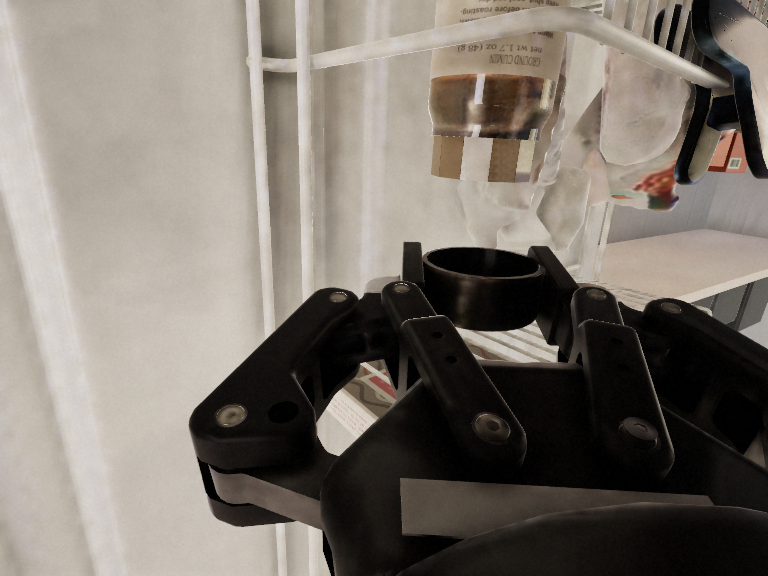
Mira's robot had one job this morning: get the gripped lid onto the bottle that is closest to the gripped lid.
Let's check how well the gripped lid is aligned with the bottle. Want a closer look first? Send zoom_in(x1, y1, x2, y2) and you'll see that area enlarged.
zoom_in(400, 80, 650, 330)
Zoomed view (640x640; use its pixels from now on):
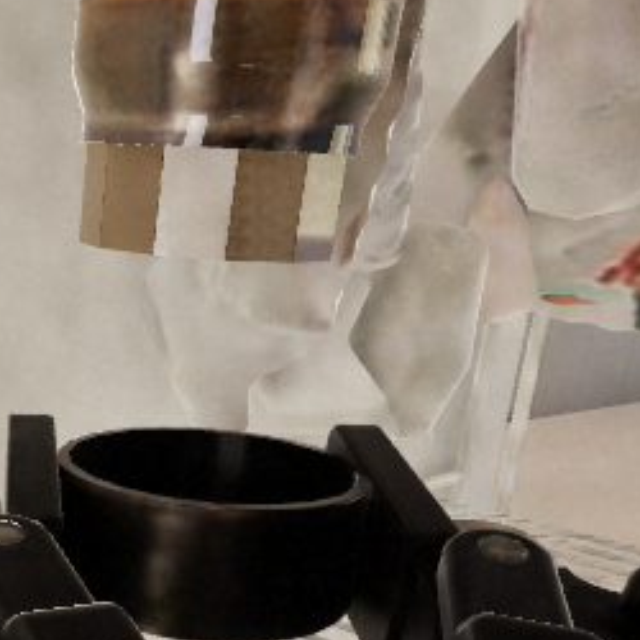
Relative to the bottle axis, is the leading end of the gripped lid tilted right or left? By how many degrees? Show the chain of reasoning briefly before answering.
Leading end at (209, 462)
10 mm back along its center line: (202, 528)
If it were straight, that would be at (201, 528)
The difference has a component of 1.2 px right
At about 7.03 px/mm, that's 1.2 / 7.03 = 0.2 mm
Its back end leans asin(0.2 / 10) = 1° that way, so its leading end points left
=> 1° left
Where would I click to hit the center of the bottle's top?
(204, 250)
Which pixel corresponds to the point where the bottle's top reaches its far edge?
(206, 243)
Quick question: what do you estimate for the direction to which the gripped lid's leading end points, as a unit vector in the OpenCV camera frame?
[0.03, -0.94, -0.33]
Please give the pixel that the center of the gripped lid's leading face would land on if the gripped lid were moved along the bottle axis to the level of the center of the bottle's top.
(235, 263)
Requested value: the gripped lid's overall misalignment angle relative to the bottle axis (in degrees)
1
